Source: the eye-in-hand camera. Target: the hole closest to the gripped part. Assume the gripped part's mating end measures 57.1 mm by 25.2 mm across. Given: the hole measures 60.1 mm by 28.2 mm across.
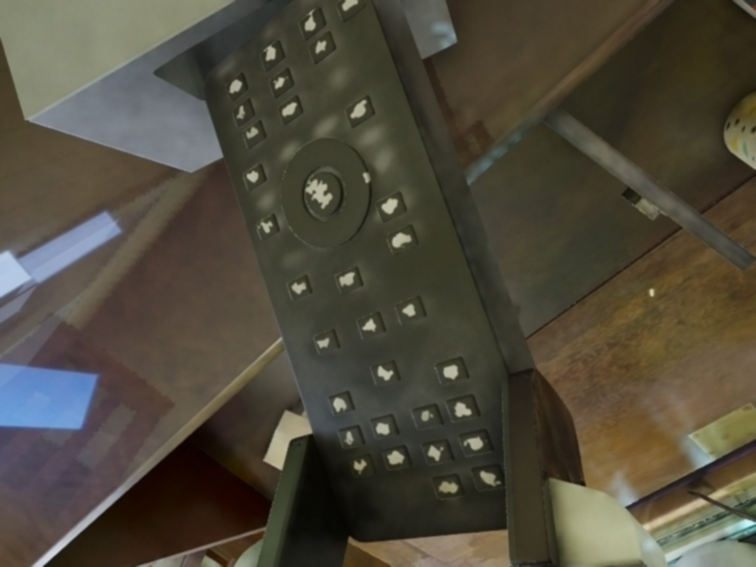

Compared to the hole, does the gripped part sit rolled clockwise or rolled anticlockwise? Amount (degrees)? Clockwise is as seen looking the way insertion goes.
15 degrees anticlockwise

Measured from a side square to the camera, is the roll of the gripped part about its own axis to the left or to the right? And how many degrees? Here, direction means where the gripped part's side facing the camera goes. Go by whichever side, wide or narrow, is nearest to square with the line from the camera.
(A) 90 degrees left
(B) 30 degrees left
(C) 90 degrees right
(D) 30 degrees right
B

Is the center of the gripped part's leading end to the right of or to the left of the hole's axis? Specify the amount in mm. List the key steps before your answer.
Leading end at (294, 35), hole at (268, 43)
Gap along the axis ≈ 2.2 mm
Pushed straight in, it lands at (292, 28)
Its miss has a component of 27.8 px to the right
Scale that way ≈ 3.6 px/mm
Offset = 27.8 / 3.6 = 7.7 mm
=> 7.7 mm right

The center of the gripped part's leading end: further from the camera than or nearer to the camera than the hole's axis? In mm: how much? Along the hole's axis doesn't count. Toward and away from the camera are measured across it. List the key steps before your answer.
Leading end at (294, 35), hole at (268, 43)
Gap along the axis ≈ 2.2 mm
Pushed straight in, it lands at (292, 28)
Its miss has a component of 6.3 px nearer to the camera
Scale that way ≈ 2.17 px/mm
Offset = 6.3 / 2.17 = 2.9 mm
=> 2.9 mm nearer

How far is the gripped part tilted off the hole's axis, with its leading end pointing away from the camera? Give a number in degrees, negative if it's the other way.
1
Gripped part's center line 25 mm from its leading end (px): (323, 118)
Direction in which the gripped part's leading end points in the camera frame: [-0.33, -0.94, 0.10]
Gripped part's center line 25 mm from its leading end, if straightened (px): (323, 118)
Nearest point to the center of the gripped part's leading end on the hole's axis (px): (270, 50)
